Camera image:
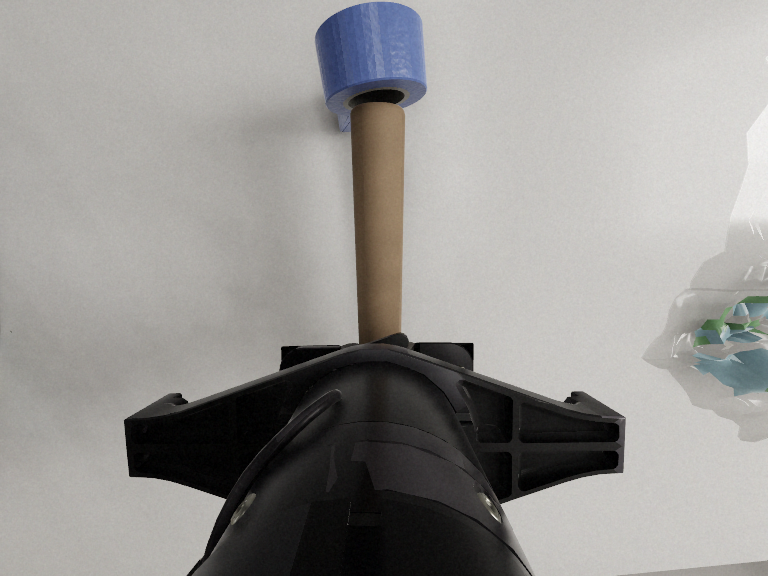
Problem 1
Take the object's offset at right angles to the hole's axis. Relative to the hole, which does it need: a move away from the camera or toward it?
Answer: away
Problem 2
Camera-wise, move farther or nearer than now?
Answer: Farther
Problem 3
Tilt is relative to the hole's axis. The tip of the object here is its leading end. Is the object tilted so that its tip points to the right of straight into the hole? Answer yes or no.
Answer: yes
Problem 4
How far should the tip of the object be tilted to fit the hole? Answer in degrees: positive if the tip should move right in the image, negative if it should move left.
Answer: -7°
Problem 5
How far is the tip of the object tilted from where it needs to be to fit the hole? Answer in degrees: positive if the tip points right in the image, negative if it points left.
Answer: +7°
